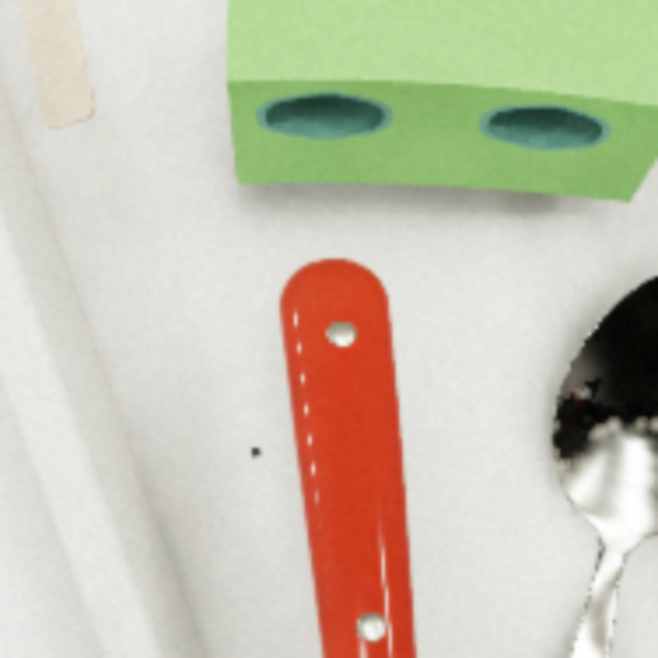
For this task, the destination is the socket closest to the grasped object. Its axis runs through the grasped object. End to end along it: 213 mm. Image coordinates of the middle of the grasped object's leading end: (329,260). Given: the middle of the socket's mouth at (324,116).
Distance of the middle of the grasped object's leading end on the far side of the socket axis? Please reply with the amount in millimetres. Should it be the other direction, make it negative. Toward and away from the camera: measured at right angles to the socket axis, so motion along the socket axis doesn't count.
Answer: 12.3

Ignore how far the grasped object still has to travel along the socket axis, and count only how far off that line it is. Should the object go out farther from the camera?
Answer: No

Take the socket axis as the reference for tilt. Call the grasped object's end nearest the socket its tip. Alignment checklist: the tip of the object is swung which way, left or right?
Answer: left

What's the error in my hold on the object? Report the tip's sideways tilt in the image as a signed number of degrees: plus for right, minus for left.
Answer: -4.5°

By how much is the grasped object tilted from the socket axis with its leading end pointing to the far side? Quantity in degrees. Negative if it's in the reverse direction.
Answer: -1.0

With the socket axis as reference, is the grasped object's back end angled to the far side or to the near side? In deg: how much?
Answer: far side, 1.0°

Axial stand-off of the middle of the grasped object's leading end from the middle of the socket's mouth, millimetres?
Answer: 23.6 mm

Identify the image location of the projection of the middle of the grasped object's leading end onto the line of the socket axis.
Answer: (326,228)

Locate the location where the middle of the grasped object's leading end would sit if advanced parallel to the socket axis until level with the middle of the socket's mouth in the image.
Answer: (327,152)

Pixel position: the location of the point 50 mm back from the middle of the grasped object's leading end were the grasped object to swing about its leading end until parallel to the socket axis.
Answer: (333,529)
